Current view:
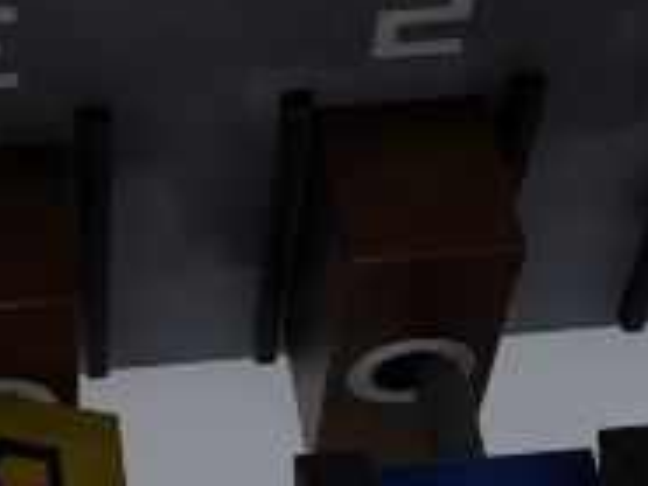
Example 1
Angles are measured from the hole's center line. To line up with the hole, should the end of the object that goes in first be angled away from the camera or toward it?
away
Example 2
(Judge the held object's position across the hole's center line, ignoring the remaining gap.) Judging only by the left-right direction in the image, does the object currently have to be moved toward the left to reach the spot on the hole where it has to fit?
Yes
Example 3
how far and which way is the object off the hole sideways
2.8 mm right
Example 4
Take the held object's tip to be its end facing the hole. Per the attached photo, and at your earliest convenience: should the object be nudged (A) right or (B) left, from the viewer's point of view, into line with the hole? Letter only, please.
B
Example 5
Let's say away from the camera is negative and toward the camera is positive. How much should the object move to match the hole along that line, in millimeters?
-1.8 mm
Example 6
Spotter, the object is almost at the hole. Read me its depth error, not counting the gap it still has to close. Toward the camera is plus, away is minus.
+1.8 mm
